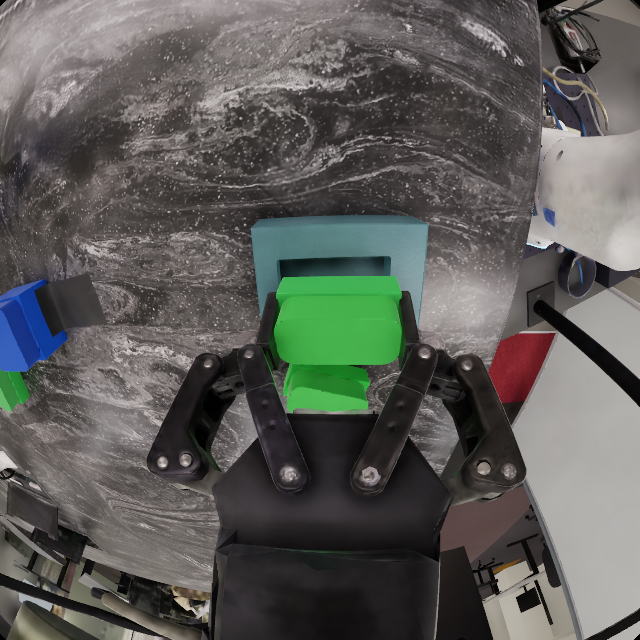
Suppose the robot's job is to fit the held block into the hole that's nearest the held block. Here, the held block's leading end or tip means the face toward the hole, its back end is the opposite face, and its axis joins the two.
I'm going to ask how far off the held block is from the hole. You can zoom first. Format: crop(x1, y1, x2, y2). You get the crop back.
crop(220, 220, 440, 440)
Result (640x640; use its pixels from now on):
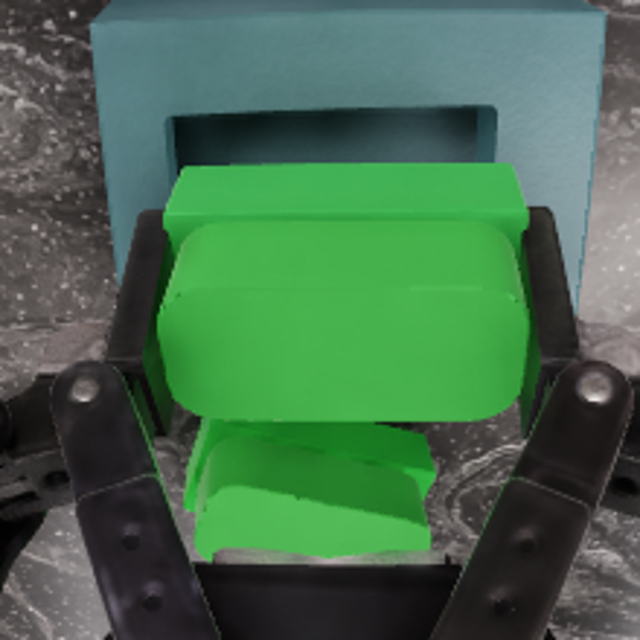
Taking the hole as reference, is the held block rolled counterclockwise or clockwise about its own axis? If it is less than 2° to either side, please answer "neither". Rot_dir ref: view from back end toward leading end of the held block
neither
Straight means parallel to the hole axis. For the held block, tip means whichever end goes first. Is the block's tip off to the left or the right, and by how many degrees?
The right, 8°
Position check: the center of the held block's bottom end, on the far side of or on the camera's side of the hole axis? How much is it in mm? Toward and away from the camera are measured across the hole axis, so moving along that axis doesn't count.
5 mm to the far side
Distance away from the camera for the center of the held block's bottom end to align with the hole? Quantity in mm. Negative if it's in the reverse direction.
-5
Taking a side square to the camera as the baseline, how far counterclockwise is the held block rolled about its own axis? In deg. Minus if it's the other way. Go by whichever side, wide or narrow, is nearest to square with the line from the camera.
3
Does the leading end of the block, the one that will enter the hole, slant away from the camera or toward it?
toward
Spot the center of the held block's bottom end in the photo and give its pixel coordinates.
(348, 234)
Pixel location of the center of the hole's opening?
(334, 191)
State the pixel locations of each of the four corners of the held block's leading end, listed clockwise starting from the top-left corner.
(180, 165), (514, 162), (503, 298), (198, 299)
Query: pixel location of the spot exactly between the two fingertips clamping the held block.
(347, 223)
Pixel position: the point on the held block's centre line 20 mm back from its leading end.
(345, 292)
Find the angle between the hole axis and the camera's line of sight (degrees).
21
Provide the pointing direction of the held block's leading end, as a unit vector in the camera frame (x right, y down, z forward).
[0.08, -0.57, 0.82]
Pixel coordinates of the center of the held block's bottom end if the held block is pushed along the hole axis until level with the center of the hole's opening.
(343, 213)
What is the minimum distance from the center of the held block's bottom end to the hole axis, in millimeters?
5
